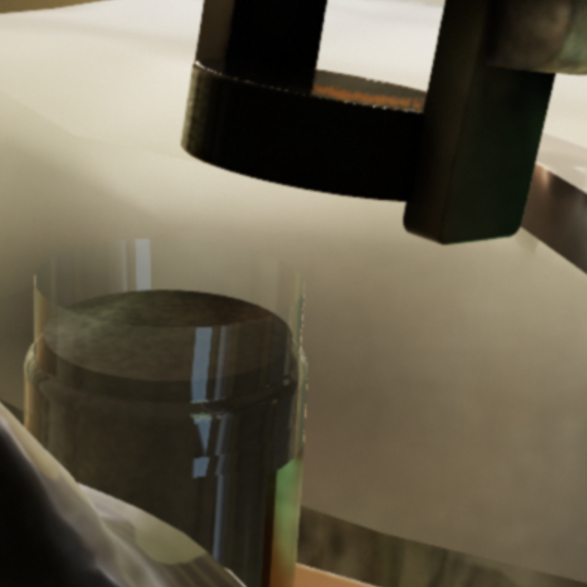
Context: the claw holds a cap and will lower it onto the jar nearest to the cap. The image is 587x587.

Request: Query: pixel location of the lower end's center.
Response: (324, 167)
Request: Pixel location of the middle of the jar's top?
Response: (170, 331)
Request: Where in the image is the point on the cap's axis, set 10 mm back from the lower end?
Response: (335, 104)
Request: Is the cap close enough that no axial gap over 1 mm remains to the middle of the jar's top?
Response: No
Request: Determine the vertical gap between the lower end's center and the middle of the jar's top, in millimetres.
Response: 24
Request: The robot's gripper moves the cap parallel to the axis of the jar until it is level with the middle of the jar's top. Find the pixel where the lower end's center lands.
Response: (314, 311)
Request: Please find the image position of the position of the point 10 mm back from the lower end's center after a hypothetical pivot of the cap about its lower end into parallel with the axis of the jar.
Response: (329, 104)
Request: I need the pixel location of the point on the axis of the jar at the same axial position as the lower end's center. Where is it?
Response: (175, 178)
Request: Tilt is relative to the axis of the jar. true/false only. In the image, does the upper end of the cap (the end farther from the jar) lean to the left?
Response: false
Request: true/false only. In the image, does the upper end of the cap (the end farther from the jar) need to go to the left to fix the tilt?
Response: true
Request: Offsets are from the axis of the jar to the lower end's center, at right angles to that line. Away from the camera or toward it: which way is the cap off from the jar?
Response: away
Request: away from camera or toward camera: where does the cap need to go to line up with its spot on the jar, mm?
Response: toward camera, 11 mm
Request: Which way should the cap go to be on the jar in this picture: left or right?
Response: left
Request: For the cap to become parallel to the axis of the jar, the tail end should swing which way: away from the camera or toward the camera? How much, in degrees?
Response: 5° toward
